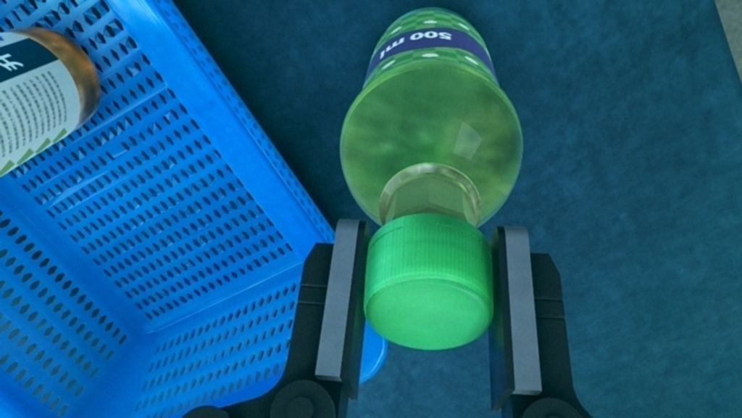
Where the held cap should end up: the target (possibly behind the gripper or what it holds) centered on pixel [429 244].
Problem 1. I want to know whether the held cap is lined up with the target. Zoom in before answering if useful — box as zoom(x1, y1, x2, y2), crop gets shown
zoom(340, 130, 570, 360)
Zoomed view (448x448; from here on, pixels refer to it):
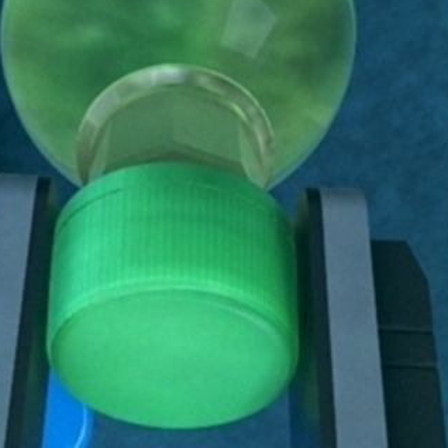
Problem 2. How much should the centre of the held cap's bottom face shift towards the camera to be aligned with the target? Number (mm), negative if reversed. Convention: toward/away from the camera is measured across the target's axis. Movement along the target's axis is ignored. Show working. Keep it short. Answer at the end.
Leading end at (172, 245), target at (173, 223)
Gap along the axis ≈ 9.5 mm
Pushed straight on, it lands at (173, 205)
Its miss has a component of 17.8 px closer to the camera
Scale that way ≈ 6.21 px/mm
Offset = 17.8 / 6.21 = 2.9 mm
Final answer: -2.9
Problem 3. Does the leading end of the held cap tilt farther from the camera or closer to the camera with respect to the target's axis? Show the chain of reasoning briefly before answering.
Leading end at (172, 245)
10 mm back along its center line: (171, 308)
If it were straight, that would be at (172, 292)
The difference has a component of 17.8 px farther from the camera
At about 6.71 px/mm, that's 17.8 / 6.71 = 2.7 mm
Its tail end leans asin(2.7 / 10) = 16° that way, so its leading end points closer to the camera
Final answer: Closer
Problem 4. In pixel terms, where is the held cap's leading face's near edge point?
(172, 159)
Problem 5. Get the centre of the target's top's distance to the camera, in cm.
14.4 cm
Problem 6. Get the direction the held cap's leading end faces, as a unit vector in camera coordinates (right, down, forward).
[0.09, -0.70, 0.71]
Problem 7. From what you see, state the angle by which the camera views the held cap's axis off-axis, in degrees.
49
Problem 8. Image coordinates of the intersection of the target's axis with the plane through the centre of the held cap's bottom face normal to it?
(173, 263)
